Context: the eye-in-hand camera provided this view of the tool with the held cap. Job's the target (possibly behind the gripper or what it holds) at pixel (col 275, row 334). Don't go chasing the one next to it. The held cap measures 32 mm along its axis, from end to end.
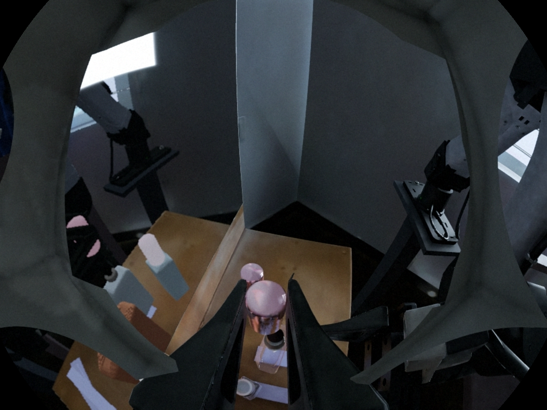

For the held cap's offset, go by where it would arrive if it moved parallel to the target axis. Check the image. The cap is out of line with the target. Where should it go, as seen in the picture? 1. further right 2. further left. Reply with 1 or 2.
1
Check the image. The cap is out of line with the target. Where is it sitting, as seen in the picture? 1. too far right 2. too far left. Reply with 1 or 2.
2
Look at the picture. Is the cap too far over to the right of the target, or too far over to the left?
left
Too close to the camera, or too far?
Too far.
